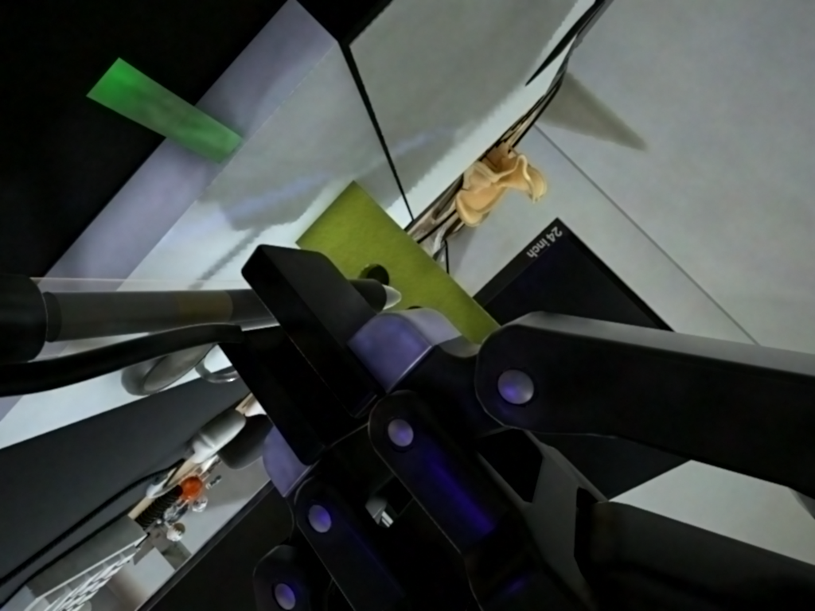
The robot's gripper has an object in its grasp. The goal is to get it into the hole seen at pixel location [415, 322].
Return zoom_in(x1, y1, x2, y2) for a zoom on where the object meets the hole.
zoom_in(340, 230, 490, 380)
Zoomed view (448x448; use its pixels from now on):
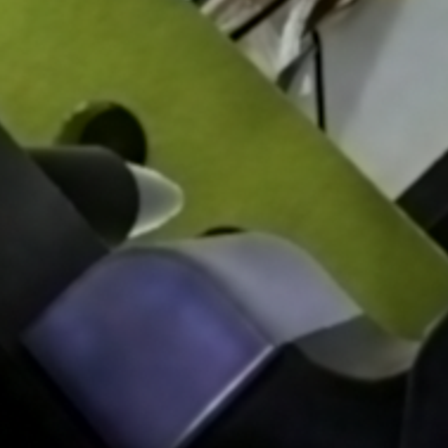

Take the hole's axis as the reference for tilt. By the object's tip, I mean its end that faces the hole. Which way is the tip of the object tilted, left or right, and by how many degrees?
Right, 20 degrees

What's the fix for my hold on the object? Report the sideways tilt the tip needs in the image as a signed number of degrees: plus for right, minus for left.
-20°

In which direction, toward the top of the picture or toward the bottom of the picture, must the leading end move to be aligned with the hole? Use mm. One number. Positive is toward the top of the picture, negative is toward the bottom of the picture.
-10.3

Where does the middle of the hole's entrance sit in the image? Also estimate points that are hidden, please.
(225, 275)

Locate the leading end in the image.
(169, 198)

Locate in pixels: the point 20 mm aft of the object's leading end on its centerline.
(82, 203)

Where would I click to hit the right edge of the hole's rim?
(275, 276)

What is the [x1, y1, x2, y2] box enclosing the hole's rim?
[176, 226, 274, 324]

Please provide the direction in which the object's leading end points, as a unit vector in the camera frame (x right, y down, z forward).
[0.42, -0.04, 0.91]

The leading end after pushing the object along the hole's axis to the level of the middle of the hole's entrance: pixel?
(182, 196)
